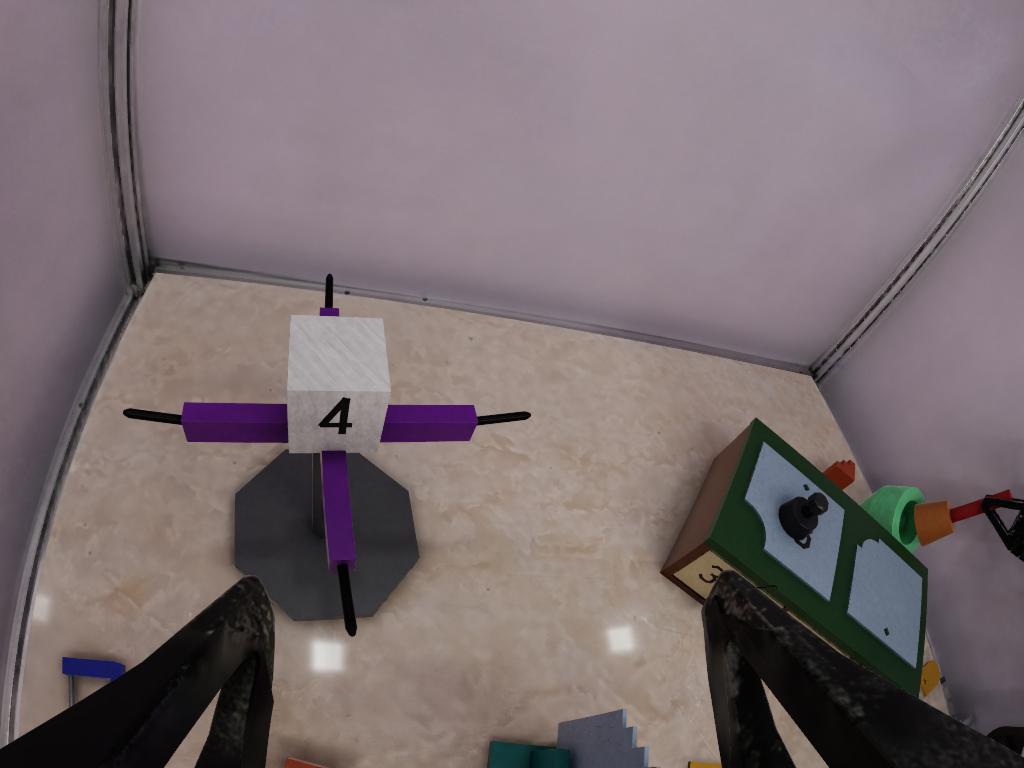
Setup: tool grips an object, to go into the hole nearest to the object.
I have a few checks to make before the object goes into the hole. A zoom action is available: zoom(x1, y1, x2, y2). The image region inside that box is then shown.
zoom(824, 460, 1024, 660)
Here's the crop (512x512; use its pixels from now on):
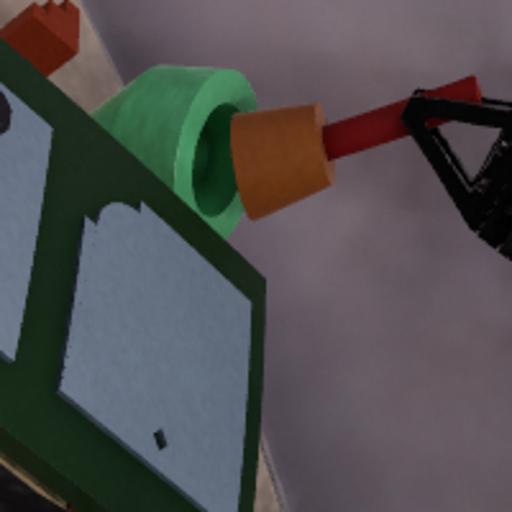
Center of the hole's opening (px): (220, 160)
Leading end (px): (245, 167)
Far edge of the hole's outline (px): (245, 163)
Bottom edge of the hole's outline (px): (210, 217)
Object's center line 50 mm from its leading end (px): (322, 144)
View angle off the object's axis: 77.2 deg
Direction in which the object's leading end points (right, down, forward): [-0.54, 0.36, 0.76]
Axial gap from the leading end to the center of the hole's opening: 22.6 mm
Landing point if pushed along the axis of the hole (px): (214, 163)
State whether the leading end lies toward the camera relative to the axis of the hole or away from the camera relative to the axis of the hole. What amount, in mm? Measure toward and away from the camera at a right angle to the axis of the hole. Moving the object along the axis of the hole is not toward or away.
Hard to tell from this view: probably between 14.0 mm toward and 1.0 mm away. I'd look again from closer, or from another side.
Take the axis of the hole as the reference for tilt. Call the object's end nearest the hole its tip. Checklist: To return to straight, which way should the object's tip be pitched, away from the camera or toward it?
The tip should be pitched 15.0° away from the camera.
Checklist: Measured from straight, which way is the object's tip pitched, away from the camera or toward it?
The tip is pitched 15.0° toward the camera.
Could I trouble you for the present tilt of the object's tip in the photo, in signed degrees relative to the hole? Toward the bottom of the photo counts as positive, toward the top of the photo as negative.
+20.5°
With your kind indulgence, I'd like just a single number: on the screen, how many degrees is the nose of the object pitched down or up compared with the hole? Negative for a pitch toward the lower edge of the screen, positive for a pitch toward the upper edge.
-20.5°
